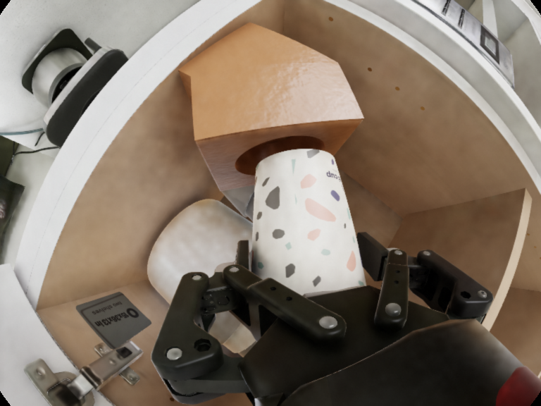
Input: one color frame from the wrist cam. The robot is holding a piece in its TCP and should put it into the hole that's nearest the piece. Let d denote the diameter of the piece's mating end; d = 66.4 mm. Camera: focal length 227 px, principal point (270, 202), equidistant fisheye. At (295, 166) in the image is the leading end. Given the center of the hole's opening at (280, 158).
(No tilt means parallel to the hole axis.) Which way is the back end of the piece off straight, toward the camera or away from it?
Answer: Toward the camera, by 3°.
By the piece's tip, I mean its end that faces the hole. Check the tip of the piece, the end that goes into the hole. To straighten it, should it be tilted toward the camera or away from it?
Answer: Toward the camera
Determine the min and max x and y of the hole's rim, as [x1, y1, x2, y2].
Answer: [234, 135, 325, 175]
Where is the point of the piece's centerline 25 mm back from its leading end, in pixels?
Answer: (299, 198)
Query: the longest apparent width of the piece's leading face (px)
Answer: 80 px
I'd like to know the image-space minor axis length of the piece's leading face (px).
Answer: 30 px
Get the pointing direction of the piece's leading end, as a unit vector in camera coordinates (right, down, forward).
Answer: [-0.08, -0.97, 0.23]
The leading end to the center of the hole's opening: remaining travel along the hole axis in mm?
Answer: 9 mm
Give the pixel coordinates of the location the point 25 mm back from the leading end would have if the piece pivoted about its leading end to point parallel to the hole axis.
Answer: (303, 198)
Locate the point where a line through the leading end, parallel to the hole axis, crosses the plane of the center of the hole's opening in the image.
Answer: (292, 155)
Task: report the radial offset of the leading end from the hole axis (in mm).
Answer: 10 mm
